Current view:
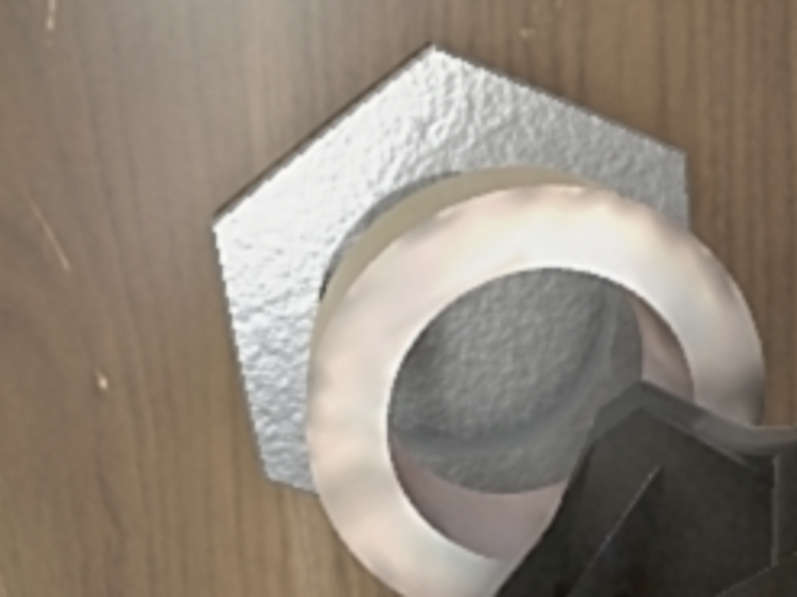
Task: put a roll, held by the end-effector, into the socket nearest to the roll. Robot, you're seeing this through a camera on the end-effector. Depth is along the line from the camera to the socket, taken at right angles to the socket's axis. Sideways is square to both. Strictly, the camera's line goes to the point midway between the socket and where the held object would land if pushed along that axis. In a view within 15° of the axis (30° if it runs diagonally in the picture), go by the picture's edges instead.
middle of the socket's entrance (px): [469, 320]
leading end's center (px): [513, 370]
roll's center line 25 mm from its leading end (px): [543, 420]
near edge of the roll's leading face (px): [434, 182]
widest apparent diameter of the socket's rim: 301 px
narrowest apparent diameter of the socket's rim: 284 px
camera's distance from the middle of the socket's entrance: 23.3 cm
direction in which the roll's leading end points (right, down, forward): [-0.22, -0.22, 0.95]
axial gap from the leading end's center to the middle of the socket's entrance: 62.2 mm
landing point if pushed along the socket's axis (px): [469, 275]

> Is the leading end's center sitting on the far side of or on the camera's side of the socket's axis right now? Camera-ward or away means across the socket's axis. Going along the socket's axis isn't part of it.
camera's side

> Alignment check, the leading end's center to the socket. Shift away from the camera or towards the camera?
away

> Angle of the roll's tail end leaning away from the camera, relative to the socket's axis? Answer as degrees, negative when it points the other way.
-3
